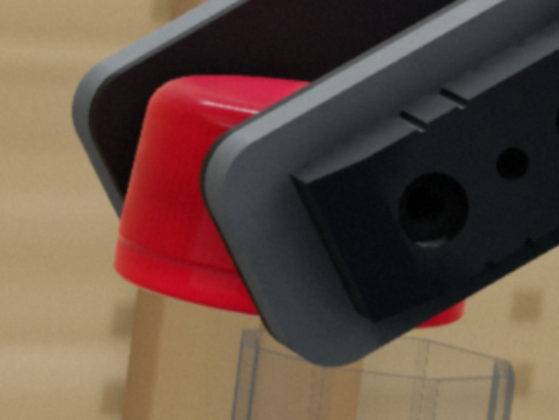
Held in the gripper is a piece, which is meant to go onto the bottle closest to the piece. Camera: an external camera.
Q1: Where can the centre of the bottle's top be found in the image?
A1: (377, 353)
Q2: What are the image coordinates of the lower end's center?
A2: (287, 294)
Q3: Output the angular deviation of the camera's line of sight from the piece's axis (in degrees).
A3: 81°
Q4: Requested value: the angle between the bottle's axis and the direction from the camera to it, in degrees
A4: 81°
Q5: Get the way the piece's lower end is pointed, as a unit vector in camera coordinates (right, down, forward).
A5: [-0.13, 0.98, 0.16]
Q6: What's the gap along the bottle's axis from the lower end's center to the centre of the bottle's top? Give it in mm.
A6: 4.8 mm
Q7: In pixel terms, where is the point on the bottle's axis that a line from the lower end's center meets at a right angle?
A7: (383, 301)
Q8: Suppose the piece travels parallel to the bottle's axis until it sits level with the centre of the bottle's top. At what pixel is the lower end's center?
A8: (281, 346)
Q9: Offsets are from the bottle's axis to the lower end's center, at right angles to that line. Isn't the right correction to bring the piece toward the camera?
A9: No
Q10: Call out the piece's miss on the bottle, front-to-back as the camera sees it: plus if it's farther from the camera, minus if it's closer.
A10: -2.8 mm
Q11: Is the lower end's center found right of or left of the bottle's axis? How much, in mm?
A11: Left, 8.6 mm
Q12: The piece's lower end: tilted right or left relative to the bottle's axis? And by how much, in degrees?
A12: Left, 1°
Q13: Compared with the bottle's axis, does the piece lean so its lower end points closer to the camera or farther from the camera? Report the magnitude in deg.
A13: Farther, 1°
